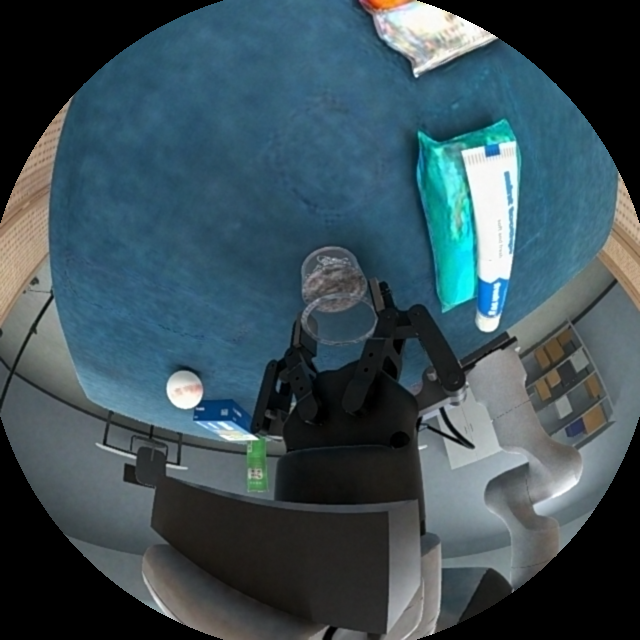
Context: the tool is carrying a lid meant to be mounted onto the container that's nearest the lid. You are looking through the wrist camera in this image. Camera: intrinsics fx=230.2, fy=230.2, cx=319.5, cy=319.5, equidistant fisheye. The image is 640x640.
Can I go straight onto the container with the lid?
Not yet. Tilt the lid's tail end 6° right, pivoting on its leading end. Shift the lid 3.0 mm farther from the camera. Then push it straight on.
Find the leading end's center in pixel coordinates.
(341,316)
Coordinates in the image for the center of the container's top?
(334,290)
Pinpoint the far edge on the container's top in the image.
(339,311)
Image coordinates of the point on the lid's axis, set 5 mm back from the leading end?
(341,321)
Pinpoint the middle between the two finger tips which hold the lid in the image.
(340,303)
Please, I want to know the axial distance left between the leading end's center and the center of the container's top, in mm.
33.7
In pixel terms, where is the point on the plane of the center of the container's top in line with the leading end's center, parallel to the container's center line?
(334,287)
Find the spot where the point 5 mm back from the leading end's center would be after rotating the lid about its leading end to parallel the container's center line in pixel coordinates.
(342,321)
